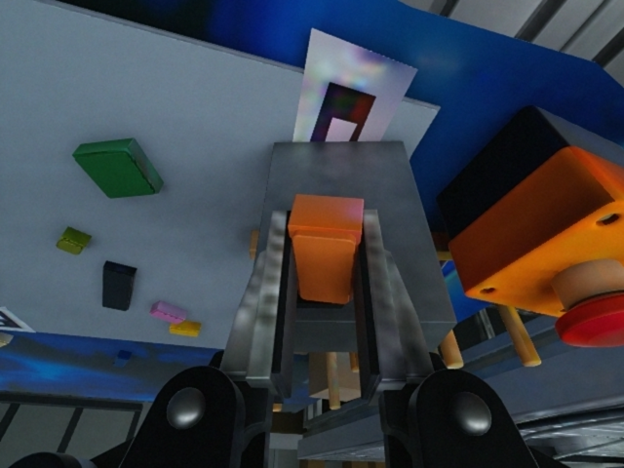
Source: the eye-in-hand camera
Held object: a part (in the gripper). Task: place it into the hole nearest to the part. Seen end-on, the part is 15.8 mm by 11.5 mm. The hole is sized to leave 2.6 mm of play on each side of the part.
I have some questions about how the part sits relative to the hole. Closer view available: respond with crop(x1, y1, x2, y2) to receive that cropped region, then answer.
crop(230, 220, 450, 440)
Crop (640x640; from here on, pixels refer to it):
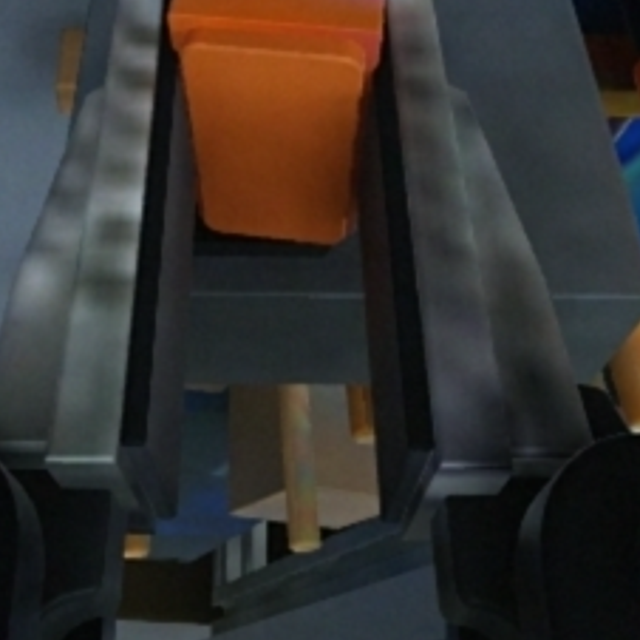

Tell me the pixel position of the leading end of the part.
(280,192)

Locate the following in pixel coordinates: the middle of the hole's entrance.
(233,179)

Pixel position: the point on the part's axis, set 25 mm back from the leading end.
(279,40)

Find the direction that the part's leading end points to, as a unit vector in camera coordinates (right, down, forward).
[0.04, 0.63, 0.78]

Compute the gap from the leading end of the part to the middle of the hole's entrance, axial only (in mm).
14 mm

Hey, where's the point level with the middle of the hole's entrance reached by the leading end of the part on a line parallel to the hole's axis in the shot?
(278,252)

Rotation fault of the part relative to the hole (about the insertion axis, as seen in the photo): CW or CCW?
CW

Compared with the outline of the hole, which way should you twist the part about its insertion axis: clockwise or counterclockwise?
Twist it counterclockwise.

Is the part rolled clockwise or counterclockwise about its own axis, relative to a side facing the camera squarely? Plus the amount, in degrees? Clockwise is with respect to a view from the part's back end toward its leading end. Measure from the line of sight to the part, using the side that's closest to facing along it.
clockwise, 7°

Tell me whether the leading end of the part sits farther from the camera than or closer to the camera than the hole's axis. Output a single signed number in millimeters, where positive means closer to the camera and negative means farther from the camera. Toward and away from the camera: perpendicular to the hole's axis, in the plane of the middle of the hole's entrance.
10

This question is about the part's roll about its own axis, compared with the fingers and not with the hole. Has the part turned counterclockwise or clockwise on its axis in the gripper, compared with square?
clockwise

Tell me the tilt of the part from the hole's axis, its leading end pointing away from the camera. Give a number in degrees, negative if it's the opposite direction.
1

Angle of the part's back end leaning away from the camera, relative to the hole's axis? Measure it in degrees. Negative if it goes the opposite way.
-1
